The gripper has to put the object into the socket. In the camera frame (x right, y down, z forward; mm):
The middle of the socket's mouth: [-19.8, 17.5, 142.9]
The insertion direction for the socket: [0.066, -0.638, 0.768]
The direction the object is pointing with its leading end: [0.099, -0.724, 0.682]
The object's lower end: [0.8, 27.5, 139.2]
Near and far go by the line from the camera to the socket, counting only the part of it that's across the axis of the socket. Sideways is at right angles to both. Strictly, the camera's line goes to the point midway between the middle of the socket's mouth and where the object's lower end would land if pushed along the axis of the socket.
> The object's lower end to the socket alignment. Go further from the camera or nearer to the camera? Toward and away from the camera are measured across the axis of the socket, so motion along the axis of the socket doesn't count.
Nearer
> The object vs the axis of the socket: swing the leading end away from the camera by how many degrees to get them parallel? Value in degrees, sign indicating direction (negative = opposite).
+7
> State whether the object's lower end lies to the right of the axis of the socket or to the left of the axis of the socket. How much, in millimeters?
Right, 21.7 mm
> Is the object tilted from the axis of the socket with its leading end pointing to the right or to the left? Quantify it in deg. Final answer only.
Right, 1°
